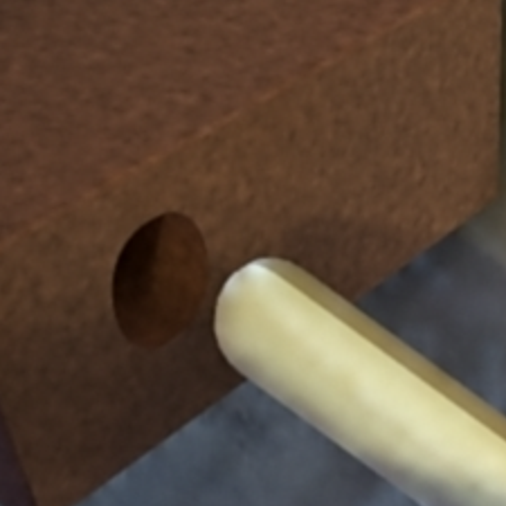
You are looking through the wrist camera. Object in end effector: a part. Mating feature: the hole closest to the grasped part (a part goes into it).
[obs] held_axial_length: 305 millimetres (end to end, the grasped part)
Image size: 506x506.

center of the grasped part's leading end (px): (233, 295)
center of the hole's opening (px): (161, 282)
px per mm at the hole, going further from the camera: 7.7
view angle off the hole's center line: 52 deg
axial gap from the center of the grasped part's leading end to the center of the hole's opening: 11.1 mm
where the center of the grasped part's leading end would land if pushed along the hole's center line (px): (132, 238)
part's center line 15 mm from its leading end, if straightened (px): (376, 375)
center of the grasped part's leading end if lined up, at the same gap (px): (258, 336)

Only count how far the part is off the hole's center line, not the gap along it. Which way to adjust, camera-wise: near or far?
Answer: Far.

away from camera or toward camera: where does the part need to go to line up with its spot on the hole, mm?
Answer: away from camera, 5.8 mm

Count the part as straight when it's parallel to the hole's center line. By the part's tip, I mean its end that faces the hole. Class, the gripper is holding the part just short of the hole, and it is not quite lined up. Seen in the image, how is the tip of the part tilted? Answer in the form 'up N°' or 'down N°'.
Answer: up 6°

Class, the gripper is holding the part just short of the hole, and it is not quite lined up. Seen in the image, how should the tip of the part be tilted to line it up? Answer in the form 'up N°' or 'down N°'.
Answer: down 6°

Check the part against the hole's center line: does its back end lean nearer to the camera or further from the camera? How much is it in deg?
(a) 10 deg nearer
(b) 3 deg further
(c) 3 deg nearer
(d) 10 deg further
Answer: d

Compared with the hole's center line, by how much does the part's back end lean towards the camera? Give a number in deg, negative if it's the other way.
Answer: -10
